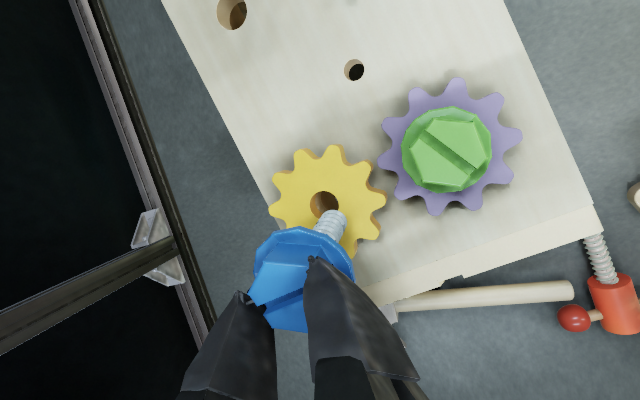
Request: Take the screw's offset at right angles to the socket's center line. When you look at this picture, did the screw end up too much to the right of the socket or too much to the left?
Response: right

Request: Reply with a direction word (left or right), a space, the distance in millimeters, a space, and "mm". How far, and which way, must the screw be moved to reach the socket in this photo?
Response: left 6.2 mm

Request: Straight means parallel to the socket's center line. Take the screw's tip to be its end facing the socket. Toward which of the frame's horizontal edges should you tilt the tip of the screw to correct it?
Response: Toward the bottom edge

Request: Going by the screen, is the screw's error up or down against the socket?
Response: The error is down on the screen.

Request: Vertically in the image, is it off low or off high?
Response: Low
